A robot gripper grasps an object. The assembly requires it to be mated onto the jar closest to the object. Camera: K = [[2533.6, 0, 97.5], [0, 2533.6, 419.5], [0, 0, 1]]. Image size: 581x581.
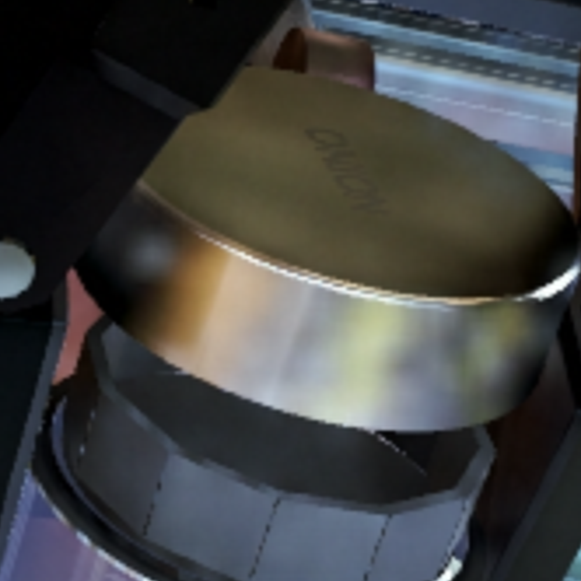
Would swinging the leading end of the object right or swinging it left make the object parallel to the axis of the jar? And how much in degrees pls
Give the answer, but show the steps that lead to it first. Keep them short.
Leading end at (305, 298)
10 mm back along its center line: (337, 199)
If it were straight, that would be at (339, 199)
The difference has a component of 1.7 px left
At about 11.52 px/mm, that's 1.7 / 11.52 = 0.1 mm
Its top leans asin(0.1 / 10) = 1° that way, so its leading end points right
Answer: left, 1°

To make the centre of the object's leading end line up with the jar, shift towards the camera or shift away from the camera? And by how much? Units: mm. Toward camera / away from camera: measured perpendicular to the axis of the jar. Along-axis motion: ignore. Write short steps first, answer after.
Leading end at (305, 298), jar at (291, 390)
Gap along the axis ≈ 6.5 mm
Pushed straight on, it lands at (284, 359)
Its miss has a component of 27.4 px away from the camera
Scale that way ≈ 5.15 px/mm
Offset = 27.4 / 5.15 = 5.3 mm
Answer: towards, 5.3 mm

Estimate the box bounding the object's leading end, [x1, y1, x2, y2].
[69, 180, 539, 432]

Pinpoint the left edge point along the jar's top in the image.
(91, 322)

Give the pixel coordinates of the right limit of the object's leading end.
(540, 373)

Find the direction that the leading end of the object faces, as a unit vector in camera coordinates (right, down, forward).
[-0.24, 0.83, 0.50]

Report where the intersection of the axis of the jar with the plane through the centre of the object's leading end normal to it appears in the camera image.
(312, 328)

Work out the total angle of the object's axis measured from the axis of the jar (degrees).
1°
